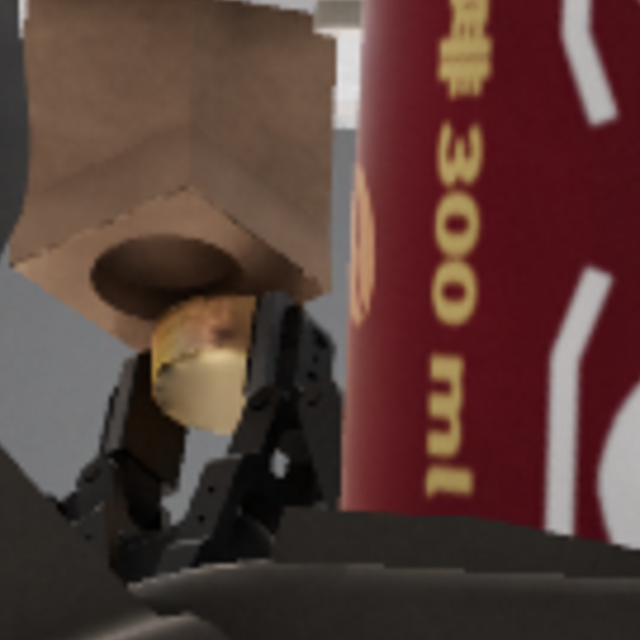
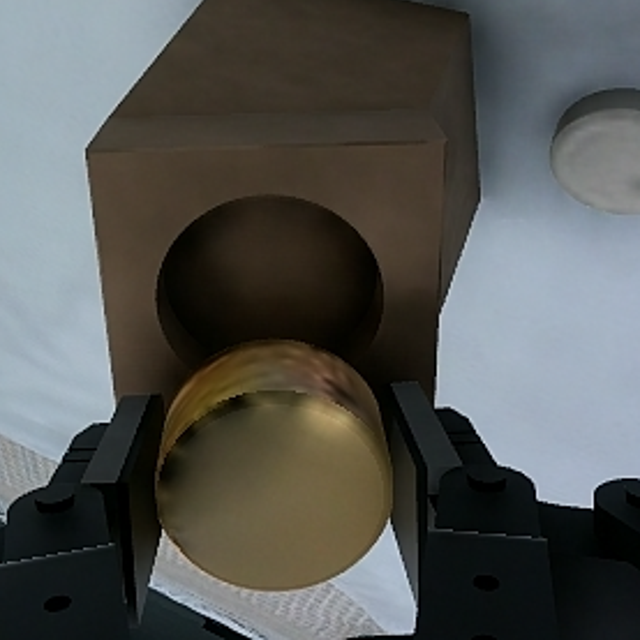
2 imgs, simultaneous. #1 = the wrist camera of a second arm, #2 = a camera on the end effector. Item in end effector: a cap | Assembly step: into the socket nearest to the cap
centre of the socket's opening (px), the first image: (168, 279)
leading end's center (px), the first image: (227, 338)
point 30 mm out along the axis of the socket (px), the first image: (167, 374)
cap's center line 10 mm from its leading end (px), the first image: (227, 368)
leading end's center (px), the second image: (273, 436)
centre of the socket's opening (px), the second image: (270, 302)
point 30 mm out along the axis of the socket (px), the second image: (268, 395)
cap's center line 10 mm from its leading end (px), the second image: (274, 468)
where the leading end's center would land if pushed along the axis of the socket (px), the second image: (273, 419)
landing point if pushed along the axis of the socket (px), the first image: (227, 321)

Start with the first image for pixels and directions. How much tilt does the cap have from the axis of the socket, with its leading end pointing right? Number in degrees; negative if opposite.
+1

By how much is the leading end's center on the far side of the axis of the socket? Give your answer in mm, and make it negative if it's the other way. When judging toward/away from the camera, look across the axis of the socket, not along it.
+20

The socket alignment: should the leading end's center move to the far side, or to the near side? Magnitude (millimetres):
near side, 20 mm

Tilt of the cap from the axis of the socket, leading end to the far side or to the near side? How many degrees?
far side, 3°

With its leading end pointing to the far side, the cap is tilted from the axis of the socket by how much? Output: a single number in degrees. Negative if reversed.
+3
